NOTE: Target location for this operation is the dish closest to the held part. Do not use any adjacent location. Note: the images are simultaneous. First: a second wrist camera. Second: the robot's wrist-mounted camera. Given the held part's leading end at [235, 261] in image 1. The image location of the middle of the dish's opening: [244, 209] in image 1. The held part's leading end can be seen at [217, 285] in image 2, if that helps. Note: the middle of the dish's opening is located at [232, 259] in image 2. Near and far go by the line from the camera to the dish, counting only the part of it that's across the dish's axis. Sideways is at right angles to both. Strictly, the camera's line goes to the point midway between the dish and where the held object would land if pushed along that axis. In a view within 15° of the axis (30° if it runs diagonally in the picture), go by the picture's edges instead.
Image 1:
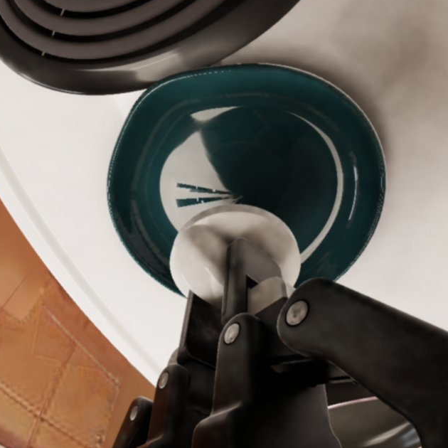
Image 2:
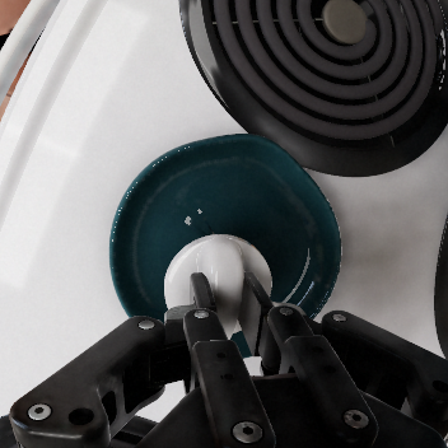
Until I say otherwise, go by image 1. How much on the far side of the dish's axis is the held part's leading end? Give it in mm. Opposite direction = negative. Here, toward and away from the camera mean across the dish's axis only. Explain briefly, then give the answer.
Image 1: leading end at [235, 261], dish at [244, 209]
Image 2: leading end at [217, 285], dish at [232, 259]
Let g be the gap along the axis, d the offset away from image 1's camera, and s the offset to the right in image 1
s ≈ -1.8 mm
In image 1 it looks 20.6 mm out along the axis: 0.45 g + 0.89 d + 0.01 s = 20.6
In image 2 it looks -12.4 mm across the axis (right is positive): -1.0 d + 0.07 s = -12.4
Solving: g = 21.5 mm, d = 12.3 mm
Answer: 12.3

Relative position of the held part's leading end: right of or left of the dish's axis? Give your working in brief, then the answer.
Leading end at [235, 261], dish at [244, 209]
Gap along the axis ≈ 21.2 mm
Pushed straight in, it lands at [238, 233]
Its miss has a component of 4.0 px left
Scale that way ≈ 2.26 px/mm
Offset = 4.0 / 2.26 = 1.8 mm
Answer: left
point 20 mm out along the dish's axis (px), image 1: [242, 233]
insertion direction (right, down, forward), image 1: [0.04, -0.59, 0.81]
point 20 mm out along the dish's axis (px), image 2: [240, 272]
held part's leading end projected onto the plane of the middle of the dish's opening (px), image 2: [211, 270]

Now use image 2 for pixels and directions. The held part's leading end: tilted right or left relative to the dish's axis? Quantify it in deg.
0°
